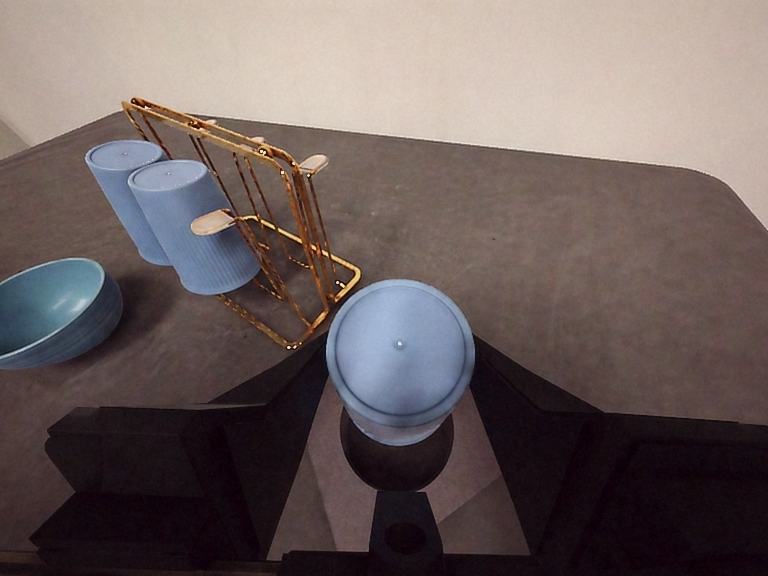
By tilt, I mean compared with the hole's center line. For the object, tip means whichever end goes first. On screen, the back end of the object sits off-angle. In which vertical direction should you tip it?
Up
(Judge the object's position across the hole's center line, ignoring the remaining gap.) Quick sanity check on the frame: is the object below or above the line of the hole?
Above
